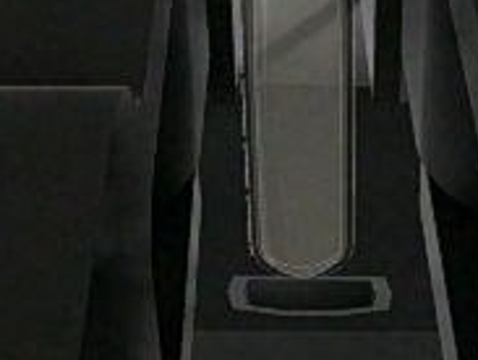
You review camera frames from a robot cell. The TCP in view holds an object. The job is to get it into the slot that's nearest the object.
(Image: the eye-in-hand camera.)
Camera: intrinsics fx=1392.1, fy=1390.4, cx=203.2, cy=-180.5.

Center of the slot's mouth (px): [309, 295]

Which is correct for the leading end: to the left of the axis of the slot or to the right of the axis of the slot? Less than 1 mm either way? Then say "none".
none

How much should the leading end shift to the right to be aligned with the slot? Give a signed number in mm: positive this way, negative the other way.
0.7

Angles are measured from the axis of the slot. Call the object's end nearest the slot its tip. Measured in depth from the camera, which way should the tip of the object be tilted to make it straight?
Toward the camera

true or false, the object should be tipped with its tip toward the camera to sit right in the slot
true

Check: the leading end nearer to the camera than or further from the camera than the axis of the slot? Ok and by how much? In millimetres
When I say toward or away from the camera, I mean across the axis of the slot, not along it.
1.8 mm further
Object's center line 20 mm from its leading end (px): [298, 132]
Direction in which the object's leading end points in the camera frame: [0.06, 0.86, 0.50]
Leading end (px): [302, 278]
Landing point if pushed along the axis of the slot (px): [302, 282]
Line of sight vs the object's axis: 42 degrees
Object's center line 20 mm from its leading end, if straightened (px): [303, 120]
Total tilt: 5 degrees
